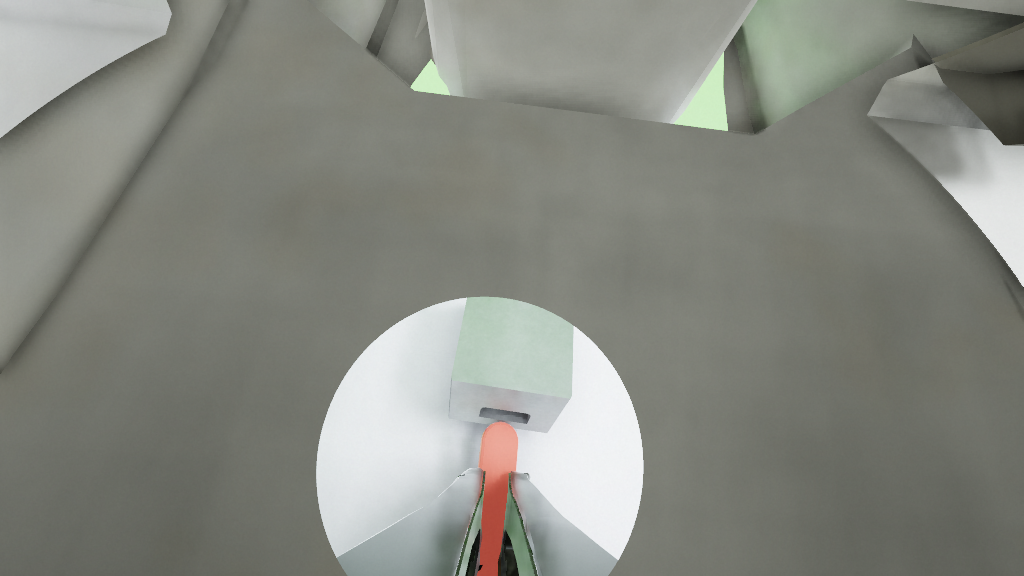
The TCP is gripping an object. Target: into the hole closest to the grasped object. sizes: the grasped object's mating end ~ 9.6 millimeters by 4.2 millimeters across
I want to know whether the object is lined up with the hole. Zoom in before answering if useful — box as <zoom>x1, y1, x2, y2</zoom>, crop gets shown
<zoom>380, 366, 590, 576</zoom>
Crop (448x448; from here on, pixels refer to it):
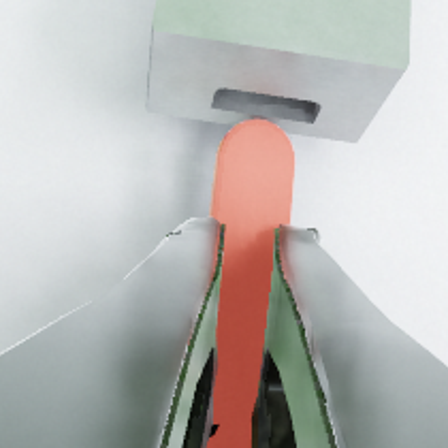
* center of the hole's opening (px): (266, 105)
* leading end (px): (259, 120)
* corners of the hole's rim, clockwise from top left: (215, 86), (324, 103), (313, 123), (210, 108)
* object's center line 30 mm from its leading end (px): (233, 403)
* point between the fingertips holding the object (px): (244, 275)
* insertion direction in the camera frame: [0.10, -0.80, 0.59]
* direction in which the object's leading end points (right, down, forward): [0.08, -0.90, 0.42]
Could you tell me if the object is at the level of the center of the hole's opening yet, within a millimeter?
yes
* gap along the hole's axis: 0.7 mm
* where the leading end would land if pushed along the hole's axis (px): (259, 114)
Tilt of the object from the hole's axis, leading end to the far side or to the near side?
near side
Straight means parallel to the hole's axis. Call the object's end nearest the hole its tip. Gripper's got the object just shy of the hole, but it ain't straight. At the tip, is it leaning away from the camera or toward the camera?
Toward
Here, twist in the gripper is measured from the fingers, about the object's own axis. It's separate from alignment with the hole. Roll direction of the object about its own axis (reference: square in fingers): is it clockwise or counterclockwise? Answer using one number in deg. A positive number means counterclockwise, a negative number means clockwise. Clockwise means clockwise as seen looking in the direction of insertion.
-5
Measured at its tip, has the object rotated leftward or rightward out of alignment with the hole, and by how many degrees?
Leftward, 2°
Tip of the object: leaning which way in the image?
Left
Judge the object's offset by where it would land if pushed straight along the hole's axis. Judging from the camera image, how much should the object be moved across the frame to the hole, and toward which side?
0.6 mm toward the right
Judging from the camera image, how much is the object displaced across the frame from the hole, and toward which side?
0.6 mm toward the left
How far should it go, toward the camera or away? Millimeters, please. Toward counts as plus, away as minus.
+3.3 mm
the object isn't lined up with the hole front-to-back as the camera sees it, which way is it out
back, away from the camera
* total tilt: 11 degrees
